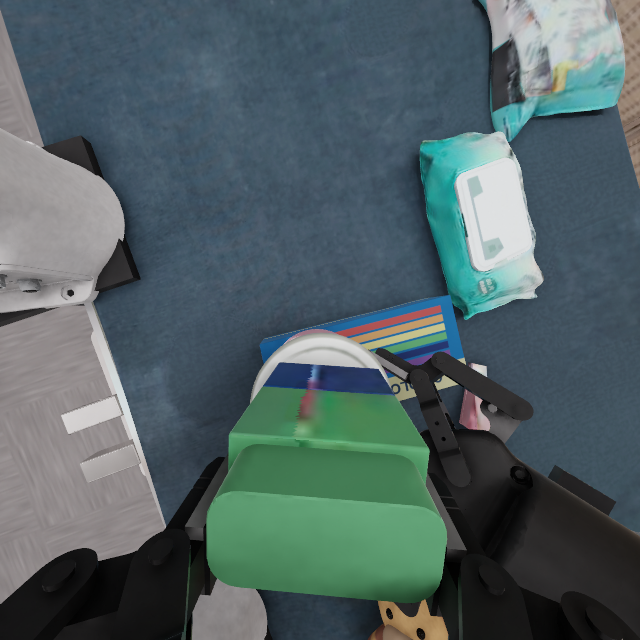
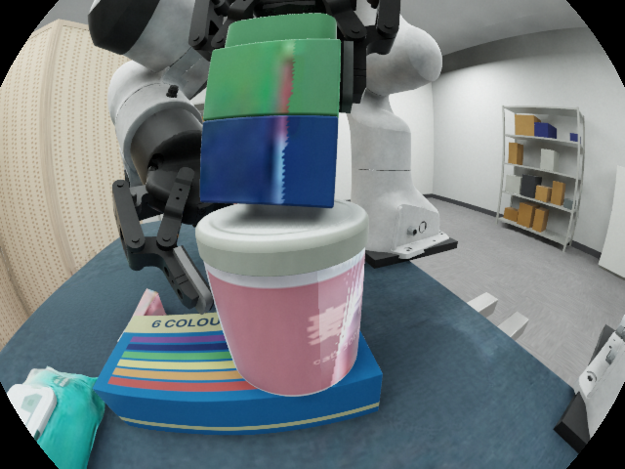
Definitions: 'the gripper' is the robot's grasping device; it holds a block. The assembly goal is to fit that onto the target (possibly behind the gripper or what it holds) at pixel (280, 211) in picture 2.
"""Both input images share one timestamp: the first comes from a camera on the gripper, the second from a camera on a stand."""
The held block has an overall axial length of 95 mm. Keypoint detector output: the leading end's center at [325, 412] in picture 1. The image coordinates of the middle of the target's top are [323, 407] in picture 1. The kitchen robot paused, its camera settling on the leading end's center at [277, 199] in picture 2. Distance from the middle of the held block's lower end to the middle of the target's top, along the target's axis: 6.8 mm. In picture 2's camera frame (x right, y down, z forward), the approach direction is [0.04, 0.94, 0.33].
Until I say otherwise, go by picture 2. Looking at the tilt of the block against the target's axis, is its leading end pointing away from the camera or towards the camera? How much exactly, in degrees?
5 degrees towards
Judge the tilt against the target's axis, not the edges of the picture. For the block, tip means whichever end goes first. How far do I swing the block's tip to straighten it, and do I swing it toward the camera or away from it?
5°, away from the camera
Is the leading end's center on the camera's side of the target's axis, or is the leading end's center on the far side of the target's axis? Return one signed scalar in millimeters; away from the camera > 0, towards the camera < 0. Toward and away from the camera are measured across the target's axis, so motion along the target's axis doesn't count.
0.8
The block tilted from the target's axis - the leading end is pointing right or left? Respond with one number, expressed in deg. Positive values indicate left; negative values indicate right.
6
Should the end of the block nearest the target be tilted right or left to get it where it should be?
right
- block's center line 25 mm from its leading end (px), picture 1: [324, 436]
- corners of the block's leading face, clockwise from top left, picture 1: [278, 361], [379, 368], [370, 461], [275, 454]
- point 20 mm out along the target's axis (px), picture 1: [325, 420]
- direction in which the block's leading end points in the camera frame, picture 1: [0.04, -0.12, 0.99]
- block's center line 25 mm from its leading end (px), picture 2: [279, 153]
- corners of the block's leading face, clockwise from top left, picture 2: [199, 202], [246, 193], [334, 198], [333, 209]
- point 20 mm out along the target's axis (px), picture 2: [278, 175]
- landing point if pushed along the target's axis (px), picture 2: [278, 211]
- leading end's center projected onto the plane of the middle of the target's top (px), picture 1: [324, 408]
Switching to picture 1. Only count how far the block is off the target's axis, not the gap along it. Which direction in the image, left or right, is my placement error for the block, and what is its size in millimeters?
Right, 1.1 mm
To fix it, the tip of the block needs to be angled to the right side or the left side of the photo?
It needs to be angled to the left side.
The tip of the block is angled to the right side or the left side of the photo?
It is angled to the right side.
